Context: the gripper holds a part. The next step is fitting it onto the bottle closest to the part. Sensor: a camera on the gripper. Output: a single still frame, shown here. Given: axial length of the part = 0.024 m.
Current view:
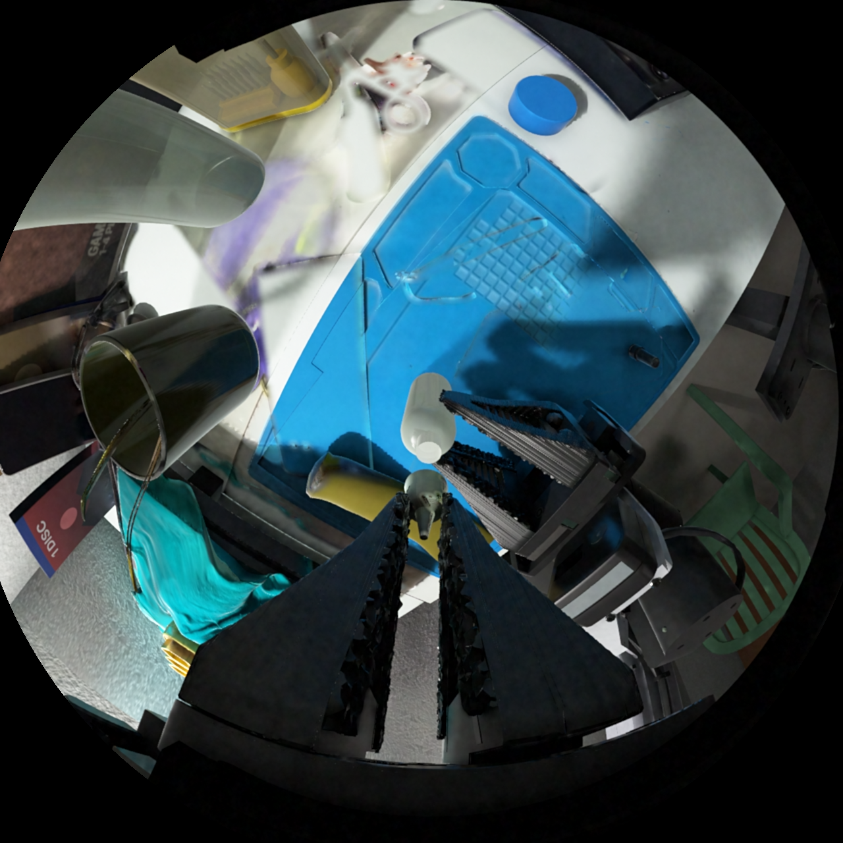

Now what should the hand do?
Move the part 2.9 mm away from the camera. Then push it straight on.
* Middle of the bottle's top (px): [428, 452]
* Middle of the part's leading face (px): [426, 486]
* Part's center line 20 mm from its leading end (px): [424, 528]
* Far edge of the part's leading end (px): [425, 502]
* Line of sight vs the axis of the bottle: 32°
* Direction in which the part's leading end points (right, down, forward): [0.05, -0.45, 0.89]
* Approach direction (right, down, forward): [0.04, -0.44, 0.90]
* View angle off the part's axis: 39°
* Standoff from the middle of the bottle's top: 26.8 mm
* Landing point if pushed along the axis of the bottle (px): [428, 446]
